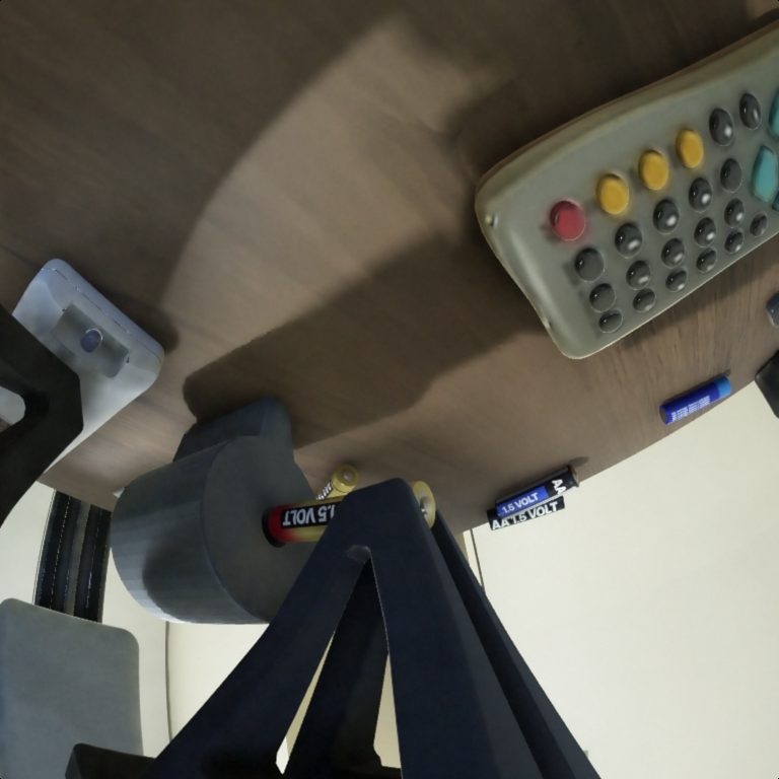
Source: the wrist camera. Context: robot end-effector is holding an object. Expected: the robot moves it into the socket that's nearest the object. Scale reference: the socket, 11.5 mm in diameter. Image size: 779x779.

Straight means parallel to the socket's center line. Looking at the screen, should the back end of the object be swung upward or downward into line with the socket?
upward
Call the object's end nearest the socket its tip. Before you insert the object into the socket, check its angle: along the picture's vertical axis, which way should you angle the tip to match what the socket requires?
Down
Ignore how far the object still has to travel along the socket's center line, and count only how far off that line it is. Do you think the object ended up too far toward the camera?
No
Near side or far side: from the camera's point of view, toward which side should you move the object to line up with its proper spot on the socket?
Near side
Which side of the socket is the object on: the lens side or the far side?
the far side
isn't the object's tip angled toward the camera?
no
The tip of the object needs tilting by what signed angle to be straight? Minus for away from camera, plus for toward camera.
+13°
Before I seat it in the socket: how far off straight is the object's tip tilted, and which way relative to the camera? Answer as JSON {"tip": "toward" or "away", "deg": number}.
{"tip": "away", "deg": 13}
